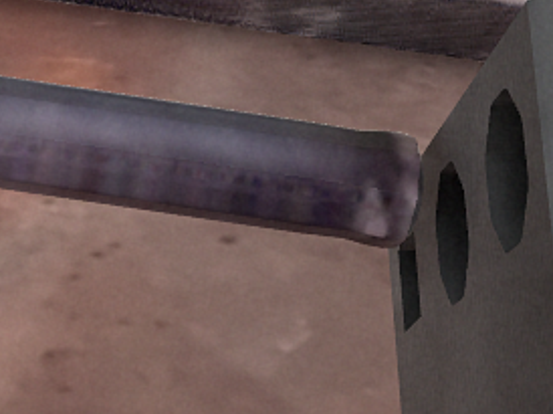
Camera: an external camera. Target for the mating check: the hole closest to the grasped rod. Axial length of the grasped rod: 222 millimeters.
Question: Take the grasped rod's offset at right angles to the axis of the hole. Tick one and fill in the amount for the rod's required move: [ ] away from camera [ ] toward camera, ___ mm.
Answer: Away from camera, 4 mm
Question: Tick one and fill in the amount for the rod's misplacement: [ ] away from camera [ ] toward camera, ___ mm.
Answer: Toward camera, 4 mm
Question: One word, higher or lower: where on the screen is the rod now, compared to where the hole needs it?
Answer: higher
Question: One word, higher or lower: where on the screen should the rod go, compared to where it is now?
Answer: lower
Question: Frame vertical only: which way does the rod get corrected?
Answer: Toward the bottom
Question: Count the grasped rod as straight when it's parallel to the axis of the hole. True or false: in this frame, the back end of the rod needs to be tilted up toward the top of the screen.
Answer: False
